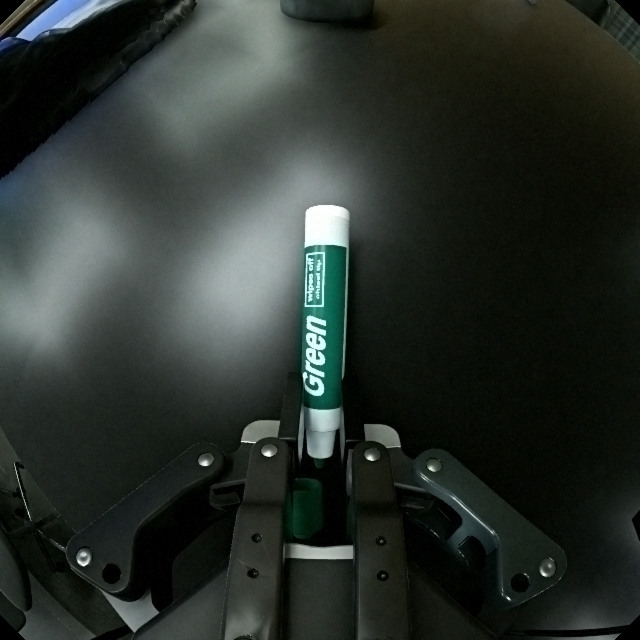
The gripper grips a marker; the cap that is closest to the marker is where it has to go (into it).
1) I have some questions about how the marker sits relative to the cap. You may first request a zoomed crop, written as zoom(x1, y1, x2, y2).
zoom(260, 400, 420, 560)
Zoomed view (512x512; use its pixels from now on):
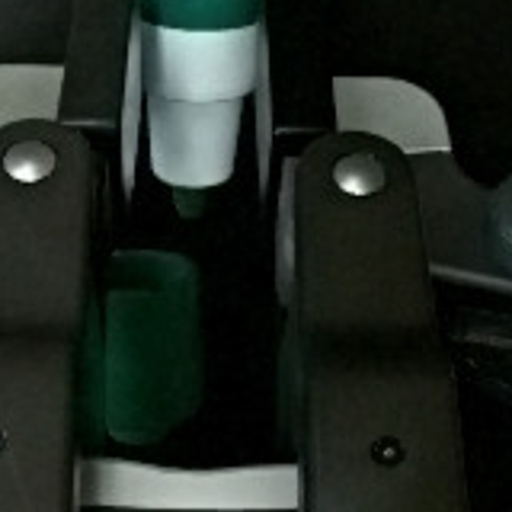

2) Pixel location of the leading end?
[190, 214]

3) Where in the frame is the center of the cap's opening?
[139, 270]

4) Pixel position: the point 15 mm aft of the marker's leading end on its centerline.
[194, 119]

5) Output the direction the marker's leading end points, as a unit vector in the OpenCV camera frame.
[-0.03, 1.00, 0.01]

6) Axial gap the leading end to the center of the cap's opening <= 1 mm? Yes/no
no

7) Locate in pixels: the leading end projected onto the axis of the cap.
[136, 225]

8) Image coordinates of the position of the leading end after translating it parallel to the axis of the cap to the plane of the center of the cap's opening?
[193, 258]

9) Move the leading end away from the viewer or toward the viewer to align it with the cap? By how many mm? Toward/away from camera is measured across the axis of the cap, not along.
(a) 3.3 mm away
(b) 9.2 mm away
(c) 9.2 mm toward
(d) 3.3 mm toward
d

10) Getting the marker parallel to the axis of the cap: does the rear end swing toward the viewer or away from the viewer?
away

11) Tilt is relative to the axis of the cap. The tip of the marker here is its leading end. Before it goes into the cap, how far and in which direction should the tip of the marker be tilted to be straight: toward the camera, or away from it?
8° toward the camera

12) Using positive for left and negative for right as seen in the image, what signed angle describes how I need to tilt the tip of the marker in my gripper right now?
-4°

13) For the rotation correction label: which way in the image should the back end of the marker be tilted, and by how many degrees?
Left, 4°

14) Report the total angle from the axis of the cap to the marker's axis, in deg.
9
